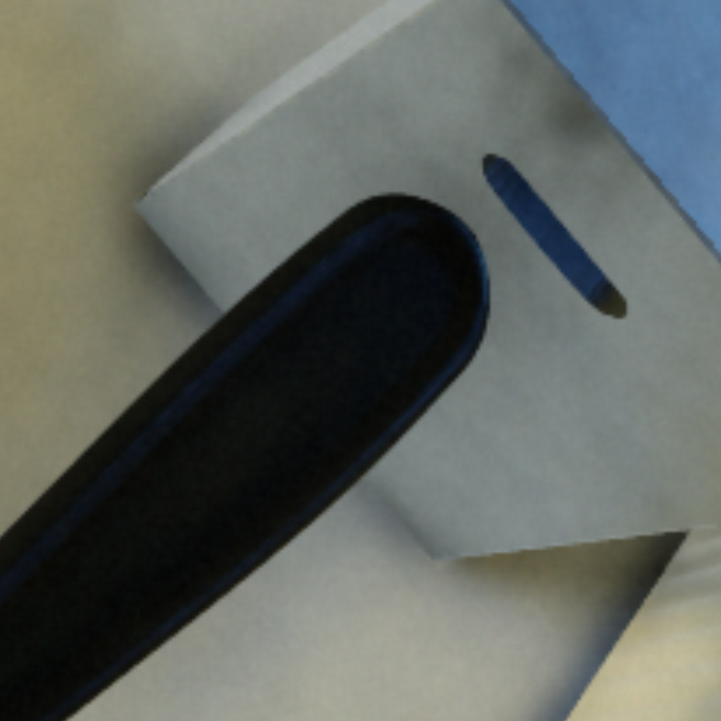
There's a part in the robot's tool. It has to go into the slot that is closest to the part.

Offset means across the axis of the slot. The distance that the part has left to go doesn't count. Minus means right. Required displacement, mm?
-6.8 mm
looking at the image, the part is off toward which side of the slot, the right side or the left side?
the left side
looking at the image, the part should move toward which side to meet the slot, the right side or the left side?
the right side
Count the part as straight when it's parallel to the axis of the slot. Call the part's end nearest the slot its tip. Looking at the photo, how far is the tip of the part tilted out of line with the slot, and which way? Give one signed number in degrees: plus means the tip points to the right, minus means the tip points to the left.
4°
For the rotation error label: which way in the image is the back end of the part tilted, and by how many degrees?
Left, 4°
